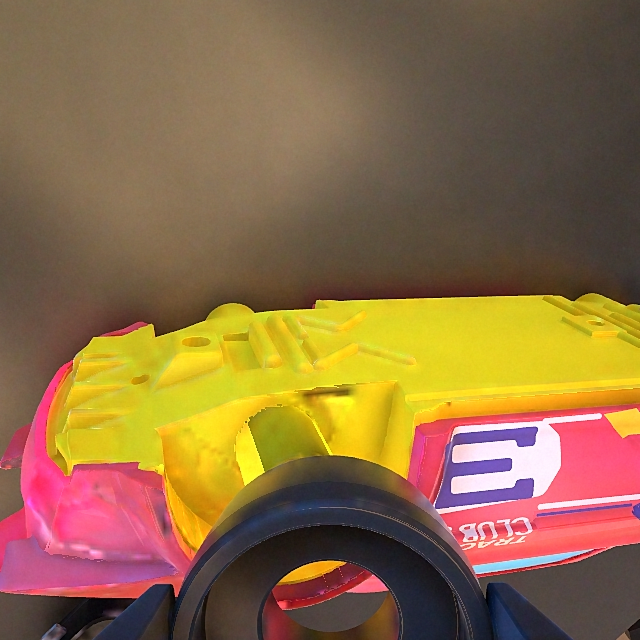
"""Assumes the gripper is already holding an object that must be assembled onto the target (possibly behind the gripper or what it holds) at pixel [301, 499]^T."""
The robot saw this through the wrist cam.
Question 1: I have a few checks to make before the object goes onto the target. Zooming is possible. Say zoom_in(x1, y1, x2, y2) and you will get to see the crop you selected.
zoom_in(150, 270, 520, 640)
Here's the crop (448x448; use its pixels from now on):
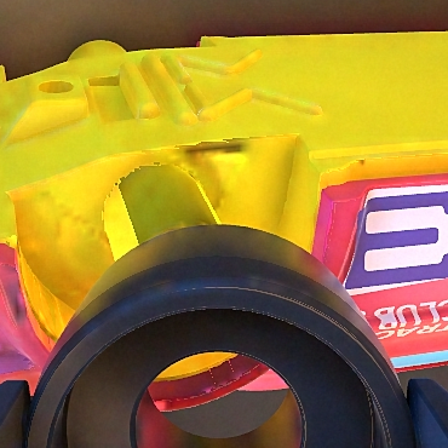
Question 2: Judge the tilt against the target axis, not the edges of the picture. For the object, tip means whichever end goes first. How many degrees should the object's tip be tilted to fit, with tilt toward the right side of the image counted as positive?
-11°
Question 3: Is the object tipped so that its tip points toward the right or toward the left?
Its tip points toward the right.
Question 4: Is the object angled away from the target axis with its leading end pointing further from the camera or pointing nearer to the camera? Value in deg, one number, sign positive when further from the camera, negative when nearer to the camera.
15
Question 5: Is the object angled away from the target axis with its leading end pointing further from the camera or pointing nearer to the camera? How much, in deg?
15° further
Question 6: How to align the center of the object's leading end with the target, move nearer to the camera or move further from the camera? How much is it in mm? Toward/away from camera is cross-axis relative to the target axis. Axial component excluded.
2.2 mm nearer
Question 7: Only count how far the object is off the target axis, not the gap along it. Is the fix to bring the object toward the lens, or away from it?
Toward the lens, 2.2 mm.
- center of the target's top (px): [182, 278]
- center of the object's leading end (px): [218, 368]
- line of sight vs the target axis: 36°
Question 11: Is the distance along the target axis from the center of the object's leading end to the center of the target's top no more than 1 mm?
no
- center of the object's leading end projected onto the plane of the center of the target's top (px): [185, 288]
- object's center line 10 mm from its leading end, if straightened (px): [238, 418]
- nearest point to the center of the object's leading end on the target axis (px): [215, 357]
